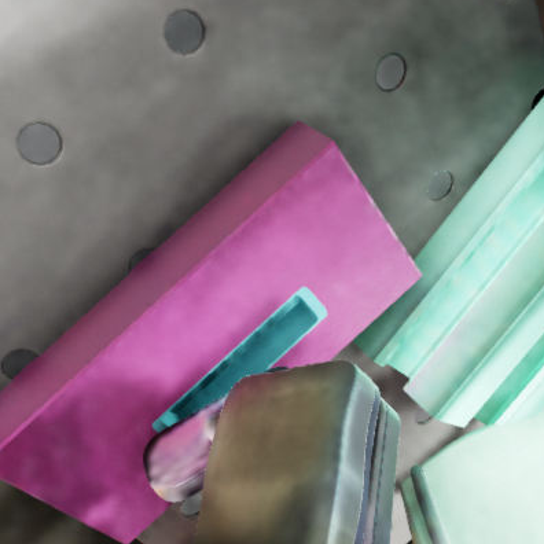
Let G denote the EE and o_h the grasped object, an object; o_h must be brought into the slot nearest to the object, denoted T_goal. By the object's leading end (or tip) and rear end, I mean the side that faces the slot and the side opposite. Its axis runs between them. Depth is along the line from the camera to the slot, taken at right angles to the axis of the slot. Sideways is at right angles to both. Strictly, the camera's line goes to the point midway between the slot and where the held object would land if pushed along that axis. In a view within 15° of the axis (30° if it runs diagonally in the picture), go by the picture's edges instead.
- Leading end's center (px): [217, 407]
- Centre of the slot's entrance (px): [241, 368]
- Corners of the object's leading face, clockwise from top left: [141, 440], [281, 359], [290, 376], [154, 455]
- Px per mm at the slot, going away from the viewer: 4.5
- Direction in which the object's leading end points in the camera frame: [-0.34, -0.49, 0.80]
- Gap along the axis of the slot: 4 mm
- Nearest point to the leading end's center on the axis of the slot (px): [251, 383]
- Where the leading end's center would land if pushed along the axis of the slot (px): [208, 391]
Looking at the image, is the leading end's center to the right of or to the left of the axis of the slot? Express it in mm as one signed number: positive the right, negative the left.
-7
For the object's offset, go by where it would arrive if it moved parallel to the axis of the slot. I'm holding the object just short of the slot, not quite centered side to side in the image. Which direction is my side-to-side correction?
Rightward.
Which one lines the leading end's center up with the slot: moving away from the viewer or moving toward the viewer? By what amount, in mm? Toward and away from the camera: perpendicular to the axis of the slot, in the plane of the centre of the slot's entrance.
0 mm
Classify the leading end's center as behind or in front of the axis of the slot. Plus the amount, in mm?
0 mm
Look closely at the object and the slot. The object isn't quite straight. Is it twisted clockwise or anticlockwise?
clockwise
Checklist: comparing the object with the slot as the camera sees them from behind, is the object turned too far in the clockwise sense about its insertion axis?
Yes
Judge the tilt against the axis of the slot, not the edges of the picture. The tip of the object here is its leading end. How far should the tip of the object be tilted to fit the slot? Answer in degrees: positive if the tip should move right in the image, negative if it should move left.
-5°
